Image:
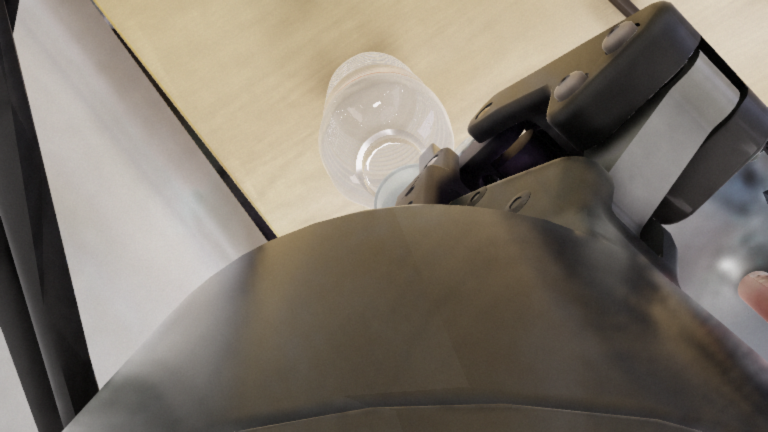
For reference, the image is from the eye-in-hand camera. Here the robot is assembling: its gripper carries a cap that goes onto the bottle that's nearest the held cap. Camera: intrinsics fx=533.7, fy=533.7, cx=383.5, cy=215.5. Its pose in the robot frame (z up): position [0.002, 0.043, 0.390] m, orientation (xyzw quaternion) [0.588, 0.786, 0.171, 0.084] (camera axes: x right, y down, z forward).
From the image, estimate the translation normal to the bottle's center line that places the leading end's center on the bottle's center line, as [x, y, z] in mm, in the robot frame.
[-0.6, -4.8, 0.0]

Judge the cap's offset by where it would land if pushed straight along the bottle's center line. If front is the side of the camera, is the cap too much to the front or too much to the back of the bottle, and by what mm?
Too much to the back, 3.3 mm.

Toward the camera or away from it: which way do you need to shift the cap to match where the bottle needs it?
Toward

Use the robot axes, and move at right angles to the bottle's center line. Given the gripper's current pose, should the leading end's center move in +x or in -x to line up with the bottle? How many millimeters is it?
0.6 mm -x

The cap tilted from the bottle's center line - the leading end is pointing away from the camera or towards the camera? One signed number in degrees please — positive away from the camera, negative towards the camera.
-3

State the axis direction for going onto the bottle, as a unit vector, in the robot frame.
[0.00, 0.00, -1.00]

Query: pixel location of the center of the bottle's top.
[394, 168]

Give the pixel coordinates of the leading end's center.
[415, 202]

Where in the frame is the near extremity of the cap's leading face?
[403, 165]

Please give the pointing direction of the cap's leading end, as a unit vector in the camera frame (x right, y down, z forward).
[-0.09, -0.42, 0.90]

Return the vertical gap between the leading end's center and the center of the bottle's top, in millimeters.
34.9

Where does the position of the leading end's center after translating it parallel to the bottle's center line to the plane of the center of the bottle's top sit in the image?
[404, 172]

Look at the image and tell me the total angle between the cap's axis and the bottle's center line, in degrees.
3
